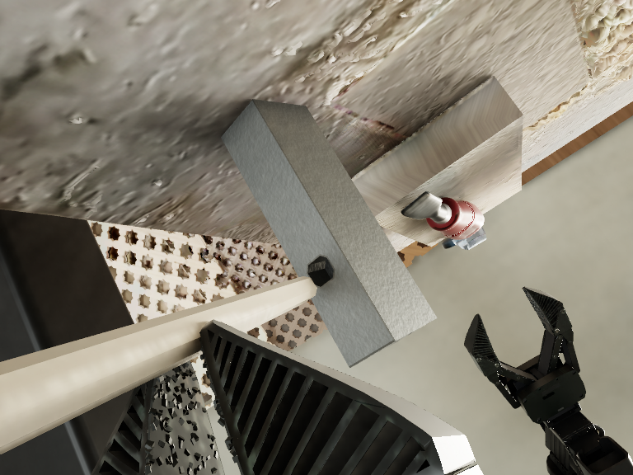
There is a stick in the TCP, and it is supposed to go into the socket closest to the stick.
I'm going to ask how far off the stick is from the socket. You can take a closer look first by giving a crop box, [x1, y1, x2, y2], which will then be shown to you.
[190, 200, 360, 370]
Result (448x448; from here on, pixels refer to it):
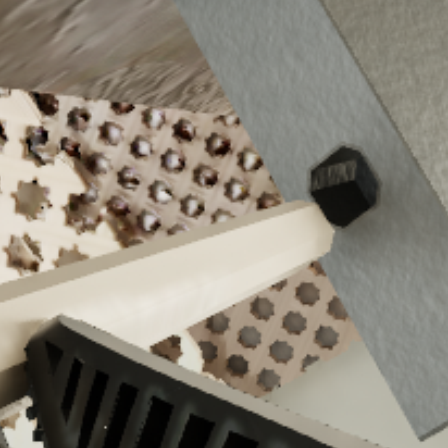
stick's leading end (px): (296, 236)
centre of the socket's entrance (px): (343, 187)
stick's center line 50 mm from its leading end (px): (188, 278)
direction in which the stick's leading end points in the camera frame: [0.21, 0.01, 0.98]
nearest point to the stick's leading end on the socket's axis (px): (284, 203)
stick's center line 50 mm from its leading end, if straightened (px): (23, 320)
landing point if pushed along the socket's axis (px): (354, 219)
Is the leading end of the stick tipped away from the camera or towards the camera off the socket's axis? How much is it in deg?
away, 26°
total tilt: 26°
